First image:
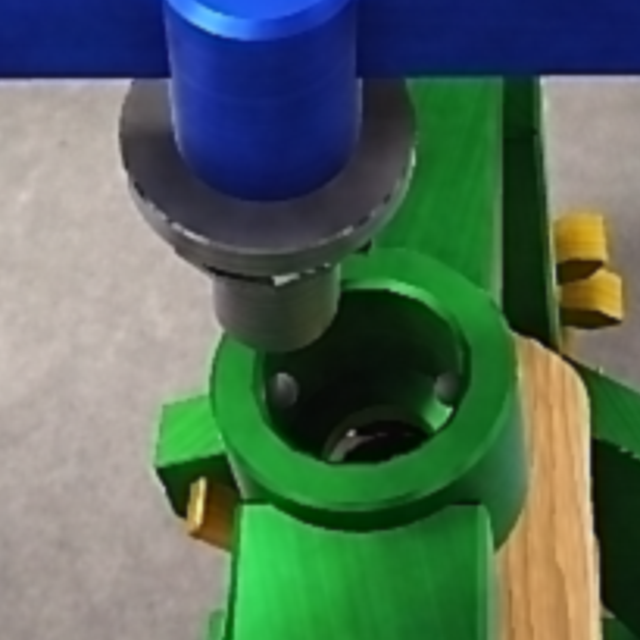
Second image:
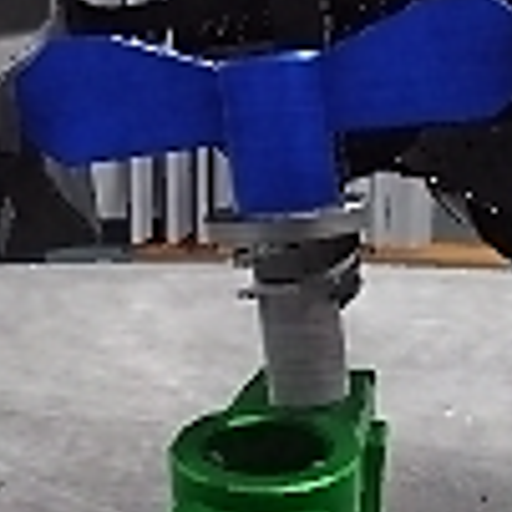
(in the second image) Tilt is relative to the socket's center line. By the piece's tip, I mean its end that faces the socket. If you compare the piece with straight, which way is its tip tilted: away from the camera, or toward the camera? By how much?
Toward the camera, 8 degrees
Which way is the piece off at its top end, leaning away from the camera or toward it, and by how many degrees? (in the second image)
Away from the camera, 8°
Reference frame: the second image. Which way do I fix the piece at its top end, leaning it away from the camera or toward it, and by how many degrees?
Toward the camera, 8°
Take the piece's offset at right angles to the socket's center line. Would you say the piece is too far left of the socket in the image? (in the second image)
No
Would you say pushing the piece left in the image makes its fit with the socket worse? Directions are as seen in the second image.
No
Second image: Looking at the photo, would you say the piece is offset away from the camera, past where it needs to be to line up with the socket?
No
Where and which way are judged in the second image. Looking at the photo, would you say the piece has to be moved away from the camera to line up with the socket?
Yes
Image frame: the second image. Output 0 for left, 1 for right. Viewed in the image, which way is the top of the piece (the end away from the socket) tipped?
0
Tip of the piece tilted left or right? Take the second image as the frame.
Right
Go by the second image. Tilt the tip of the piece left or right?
Left
